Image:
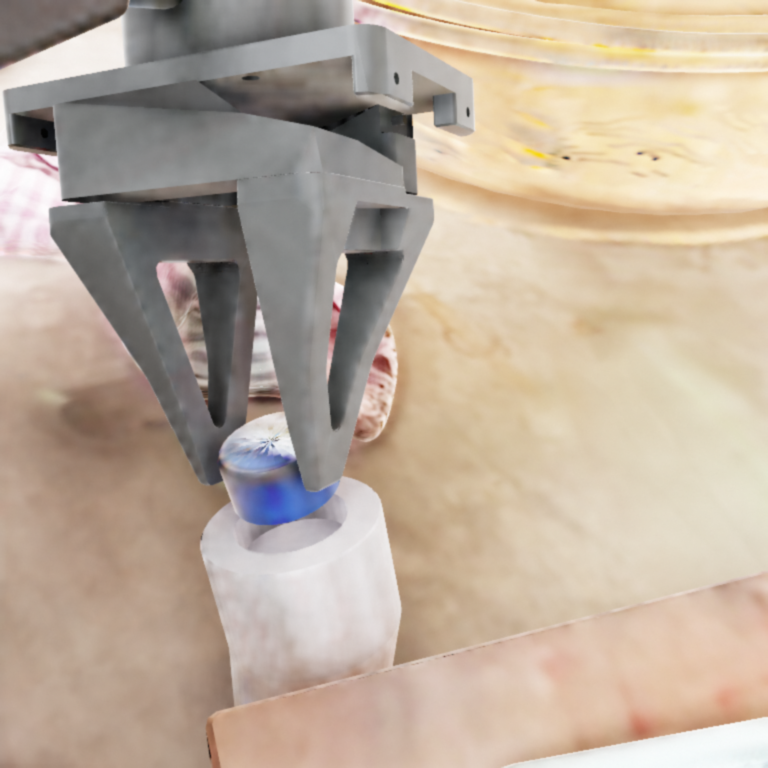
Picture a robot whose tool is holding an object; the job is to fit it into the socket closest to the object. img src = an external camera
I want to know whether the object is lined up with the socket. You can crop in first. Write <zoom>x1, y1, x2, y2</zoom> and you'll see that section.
<zoom>180, 410, 400, 630</zoom>
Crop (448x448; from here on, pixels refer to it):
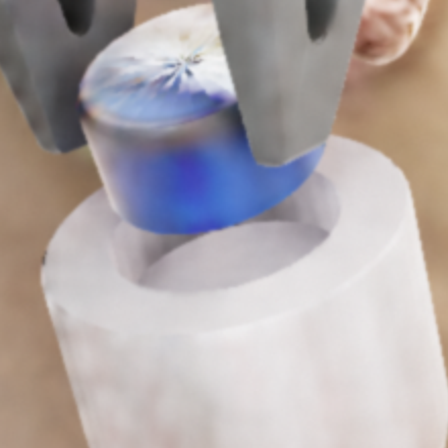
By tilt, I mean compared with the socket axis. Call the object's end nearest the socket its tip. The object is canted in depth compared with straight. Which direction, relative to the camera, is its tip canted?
Away from the camera
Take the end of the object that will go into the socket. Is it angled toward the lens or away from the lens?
Away from the lens
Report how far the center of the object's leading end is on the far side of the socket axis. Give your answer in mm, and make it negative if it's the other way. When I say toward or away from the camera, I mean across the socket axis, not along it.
6.0
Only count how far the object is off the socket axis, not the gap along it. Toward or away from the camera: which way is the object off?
Away from the camera
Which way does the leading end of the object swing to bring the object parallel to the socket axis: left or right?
left
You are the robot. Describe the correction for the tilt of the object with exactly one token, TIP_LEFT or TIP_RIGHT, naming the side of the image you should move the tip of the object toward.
TIP_LEFT
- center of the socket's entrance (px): [225, 224]
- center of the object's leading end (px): [217, 160]
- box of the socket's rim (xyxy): [108, 163, 341, 292]
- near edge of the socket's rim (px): [240, 285]
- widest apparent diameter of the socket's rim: 239 px
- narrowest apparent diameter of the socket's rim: 118 px
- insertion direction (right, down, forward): [0.16, 0.91, 0.38]
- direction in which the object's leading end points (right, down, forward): [0.22, 0.84, 0.49]
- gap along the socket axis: 6.3 mm
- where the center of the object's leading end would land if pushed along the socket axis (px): [227, 200]
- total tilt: 8 degrees
